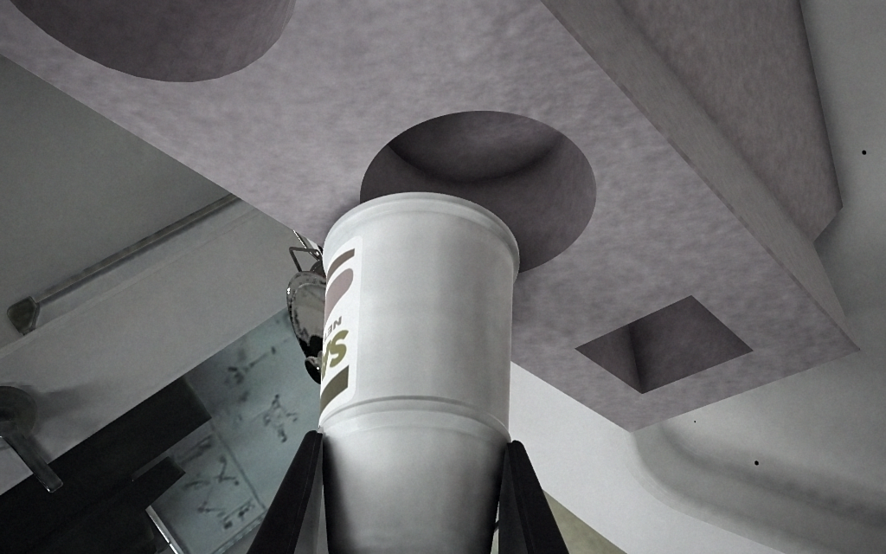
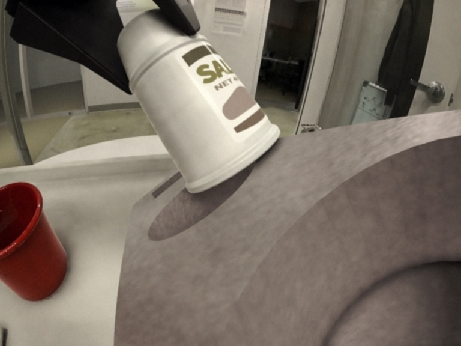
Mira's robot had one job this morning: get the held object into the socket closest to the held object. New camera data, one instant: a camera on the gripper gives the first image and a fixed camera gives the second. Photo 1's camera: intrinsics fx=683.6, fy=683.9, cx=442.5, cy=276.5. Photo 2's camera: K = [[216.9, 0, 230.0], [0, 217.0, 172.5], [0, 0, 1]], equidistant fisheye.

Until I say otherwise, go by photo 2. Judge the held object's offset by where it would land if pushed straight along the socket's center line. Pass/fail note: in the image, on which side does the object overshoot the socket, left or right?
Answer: Right

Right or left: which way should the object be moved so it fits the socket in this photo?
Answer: left

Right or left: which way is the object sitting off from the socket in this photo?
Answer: right

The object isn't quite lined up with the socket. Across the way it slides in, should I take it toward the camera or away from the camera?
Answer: toward

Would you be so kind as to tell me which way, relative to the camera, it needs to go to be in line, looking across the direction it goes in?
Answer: Toward the camera

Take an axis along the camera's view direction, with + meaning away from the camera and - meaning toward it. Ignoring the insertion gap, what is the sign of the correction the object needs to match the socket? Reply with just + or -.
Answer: -
